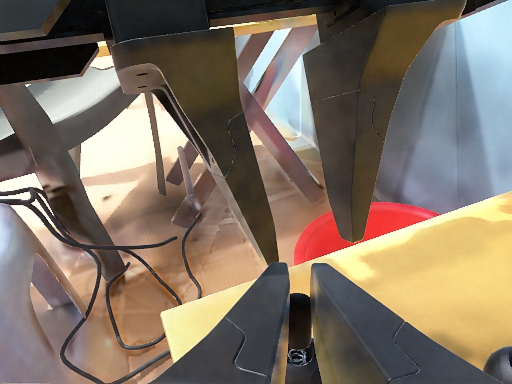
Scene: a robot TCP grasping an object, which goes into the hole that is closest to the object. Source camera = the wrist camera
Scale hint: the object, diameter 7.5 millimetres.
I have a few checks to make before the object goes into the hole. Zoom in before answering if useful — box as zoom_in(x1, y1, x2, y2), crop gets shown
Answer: zoom_in(230, 264, 350, 384)
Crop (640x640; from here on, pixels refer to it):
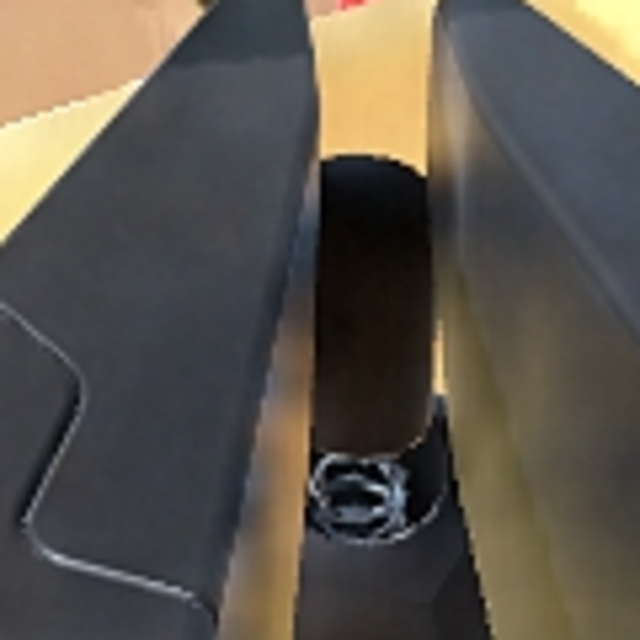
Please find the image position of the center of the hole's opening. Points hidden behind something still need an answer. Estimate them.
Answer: [357, 459]
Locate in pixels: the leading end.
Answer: [355, 418]
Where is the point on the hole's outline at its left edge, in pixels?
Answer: [267, 460]
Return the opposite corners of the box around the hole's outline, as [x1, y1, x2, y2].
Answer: [268, 385, 446, 539]
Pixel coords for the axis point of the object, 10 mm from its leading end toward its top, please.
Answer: [361, 236]
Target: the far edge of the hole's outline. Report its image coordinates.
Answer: [354, 385]
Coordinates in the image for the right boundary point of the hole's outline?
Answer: [448, 459]
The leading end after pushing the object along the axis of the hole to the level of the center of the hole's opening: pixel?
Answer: [357, 456]
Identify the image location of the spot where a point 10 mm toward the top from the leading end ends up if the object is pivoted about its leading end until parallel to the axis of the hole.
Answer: [350, 283]
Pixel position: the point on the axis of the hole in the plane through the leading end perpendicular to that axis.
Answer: [356, 422]
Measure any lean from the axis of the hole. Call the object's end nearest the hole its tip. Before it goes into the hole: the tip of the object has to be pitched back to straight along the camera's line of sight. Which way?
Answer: Away from the lens
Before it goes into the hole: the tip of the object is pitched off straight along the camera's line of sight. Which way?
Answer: Toward the lens
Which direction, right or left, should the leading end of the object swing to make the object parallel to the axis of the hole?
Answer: Right
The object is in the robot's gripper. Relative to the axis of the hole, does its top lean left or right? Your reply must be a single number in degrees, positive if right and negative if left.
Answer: +4
